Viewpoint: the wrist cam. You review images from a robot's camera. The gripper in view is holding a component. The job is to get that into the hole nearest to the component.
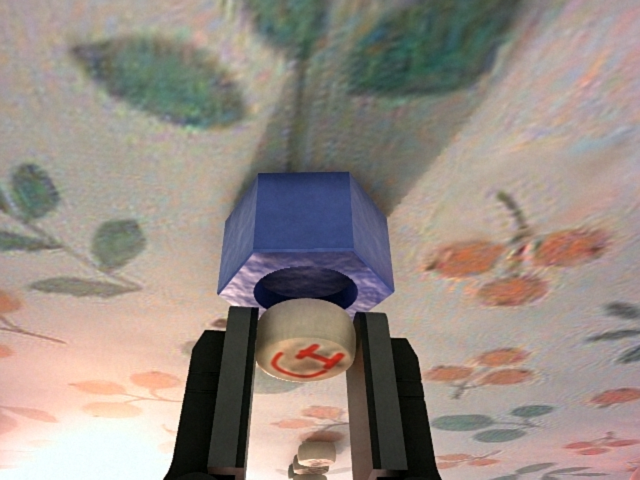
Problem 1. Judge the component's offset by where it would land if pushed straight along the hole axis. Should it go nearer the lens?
Yes
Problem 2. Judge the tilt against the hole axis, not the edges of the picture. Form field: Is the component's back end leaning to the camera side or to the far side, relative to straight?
The back end leans 6° to the camera side.
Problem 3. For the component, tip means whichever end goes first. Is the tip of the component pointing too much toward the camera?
No
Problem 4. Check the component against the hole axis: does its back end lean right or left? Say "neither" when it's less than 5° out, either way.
neither
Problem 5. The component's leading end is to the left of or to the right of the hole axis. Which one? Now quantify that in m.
Left, 0.0002 m
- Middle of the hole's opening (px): (305, 294)
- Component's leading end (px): (305, 323)
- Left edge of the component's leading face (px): (257, 324)
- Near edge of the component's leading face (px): (305, 295)
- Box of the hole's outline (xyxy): [253, 266, 358, 318]
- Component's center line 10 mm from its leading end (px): (305, 360)
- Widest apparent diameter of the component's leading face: 96 px
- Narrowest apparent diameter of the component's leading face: 52 px
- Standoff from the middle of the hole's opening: 0.0057 m
